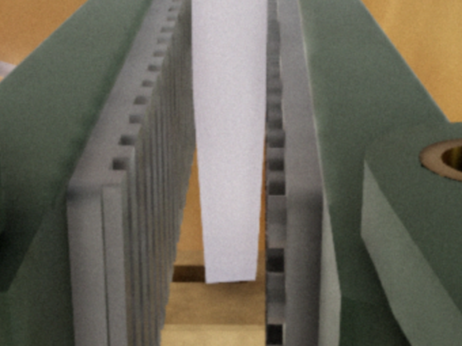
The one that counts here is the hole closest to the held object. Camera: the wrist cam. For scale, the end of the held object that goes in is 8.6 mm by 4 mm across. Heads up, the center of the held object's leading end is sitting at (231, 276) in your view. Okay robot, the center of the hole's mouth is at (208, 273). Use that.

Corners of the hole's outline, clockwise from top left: (170, 265), (249, 265), (248, 283), (166, 282)
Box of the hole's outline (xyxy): [166, 265, 249, 283]
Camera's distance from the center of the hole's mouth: 13.6 cm
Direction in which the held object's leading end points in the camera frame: [0.01, 0.94, 0.35]
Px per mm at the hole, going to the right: 7.7
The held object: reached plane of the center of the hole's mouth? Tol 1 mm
Yes
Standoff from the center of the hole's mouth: 0.5 mm
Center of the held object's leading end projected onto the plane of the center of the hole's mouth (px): (231, 280)
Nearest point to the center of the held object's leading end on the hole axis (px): (208, 270)
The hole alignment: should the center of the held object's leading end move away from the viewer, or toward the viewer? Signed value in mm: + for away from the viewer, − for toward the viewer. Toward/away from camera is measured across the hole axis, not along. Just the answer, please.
2.2
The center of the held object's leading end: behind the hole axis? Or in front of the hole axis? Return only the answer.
In front
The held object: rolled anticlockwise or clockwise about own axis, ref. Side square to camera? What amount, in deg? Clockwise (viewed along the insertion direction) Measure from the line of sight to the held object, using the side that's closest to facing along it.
Clockwise, 3.0°
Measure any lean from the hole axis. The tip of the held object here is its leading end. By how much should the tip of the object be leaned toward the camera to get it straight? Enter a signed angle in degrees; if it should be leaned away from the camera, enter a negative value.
4.1°
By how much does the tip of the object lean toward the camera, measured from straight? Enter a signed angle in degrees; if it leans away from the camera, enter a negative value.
-4.1°
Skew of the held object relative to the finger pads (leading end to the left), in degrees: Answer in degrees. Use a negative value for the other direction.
-0.6
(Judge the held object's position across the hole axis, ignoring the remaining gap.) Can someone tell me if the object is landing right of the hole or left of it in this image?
It's landing right of it.
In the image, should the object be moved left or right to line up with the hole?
Left
